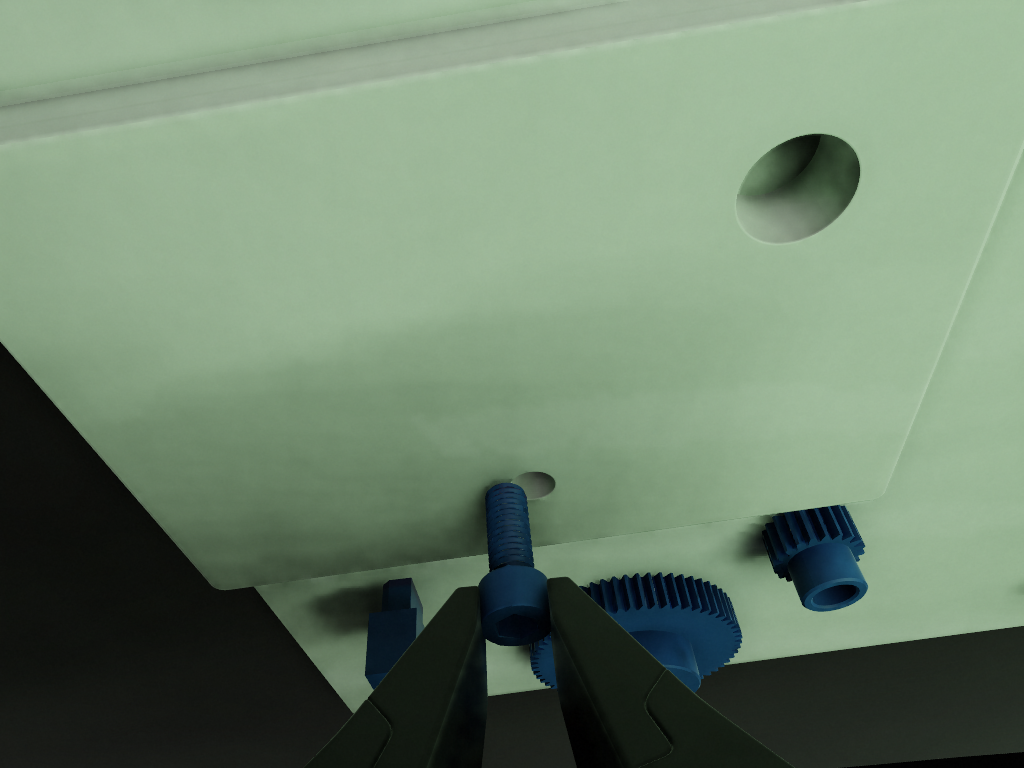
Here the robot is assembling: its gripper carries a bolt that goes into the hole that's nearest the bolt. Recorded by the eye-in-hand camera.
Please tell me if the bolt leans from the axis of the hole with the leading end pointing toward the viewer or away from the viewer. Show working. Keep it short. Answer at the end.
If it were straight, the bolt would be seen about 54° from end-on
It's seen about 49° from end-on
Its rear end leans 54 - 49 = 5° toward the viewer, so its leading end points away from the viewer
Answer: Away

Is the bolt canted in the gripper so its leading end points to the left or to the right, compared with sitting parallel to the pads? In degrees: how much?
1° left
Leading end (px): (505, 496)
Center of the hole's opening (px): (532, 486)
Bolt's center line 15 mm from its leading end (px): (511, 559)
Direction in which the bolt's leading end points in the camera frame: [-0.08, -0.64, 0.76]
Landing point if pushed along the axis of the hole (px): (505, 488)
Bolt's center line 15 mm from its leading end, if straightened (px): (511, 563)
